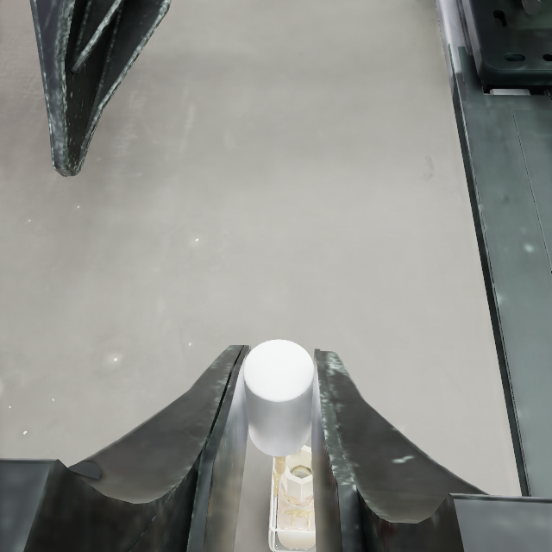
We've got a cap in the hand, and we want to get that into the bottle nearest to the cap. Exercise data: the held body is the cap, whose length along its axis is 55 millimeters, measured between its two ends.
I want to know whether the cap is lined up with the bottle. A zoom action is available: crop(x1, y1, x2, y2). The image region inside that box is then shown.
crop(220, 400, 350, 530)
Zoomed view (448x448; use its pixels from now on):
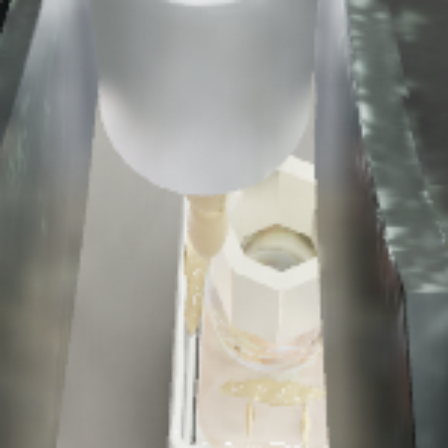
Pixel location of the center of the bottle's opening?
(280, 220)
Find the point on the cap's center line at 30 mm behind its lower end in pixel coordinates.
(205, 75)
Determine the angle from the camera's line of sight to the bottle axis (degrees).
17 degrees
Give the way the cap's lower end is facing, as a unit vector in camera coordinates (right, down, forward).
[0.01, 0.63, 0.78]
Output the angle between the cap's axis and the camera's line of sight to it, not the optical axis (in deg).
22 degrees
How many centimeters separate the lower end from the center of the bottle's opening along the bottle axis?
0.13 cm
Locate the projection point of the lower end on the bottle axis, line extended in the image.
(280, 215)
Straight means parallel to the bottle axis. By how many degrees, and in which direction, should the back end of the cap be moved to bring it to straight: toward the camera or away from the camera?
6°, toward the camera
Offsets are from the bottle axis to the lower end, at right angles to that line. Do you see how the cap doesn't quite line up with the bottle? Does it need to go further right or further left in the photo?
It needs to go further right.
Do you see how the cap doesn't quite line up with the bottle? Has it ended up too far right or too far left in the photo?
It's ended up too far left.
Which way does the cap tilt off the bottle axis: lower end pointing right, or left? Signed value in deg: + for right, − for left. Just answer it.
0
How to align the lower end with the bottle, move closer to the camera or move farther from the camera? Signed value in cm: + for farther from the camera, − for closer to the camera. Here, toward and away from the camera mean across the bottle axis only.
0.24
